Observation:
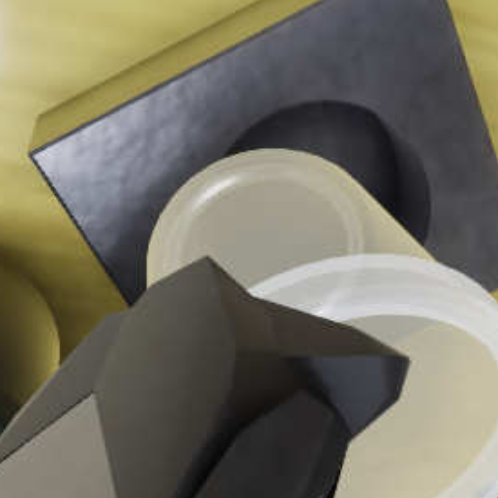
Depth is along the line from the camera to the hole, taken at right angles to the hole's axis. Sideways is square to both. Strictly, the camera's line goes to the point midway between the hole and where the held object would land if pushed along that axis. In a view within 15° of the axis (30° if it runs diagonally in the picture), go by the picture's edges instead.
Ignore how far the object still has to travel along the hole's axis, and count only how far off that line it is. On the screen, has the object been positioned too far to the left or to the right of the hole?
It has been positioned too far to the left.
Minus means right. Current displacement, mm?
13.0 mm
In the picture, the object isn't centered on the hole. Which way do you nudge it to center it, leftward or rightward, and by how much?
Rightward, 13.0 mm
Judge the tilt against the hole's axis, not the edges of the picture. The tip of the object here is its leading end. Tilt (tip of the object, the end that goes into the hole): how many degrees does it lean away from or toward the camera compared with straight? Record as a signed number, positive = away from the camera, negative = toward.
-10°
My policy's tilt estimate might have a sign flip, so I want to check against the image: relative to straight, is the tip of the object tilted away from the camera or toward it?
The tip is tilted toward the camera.
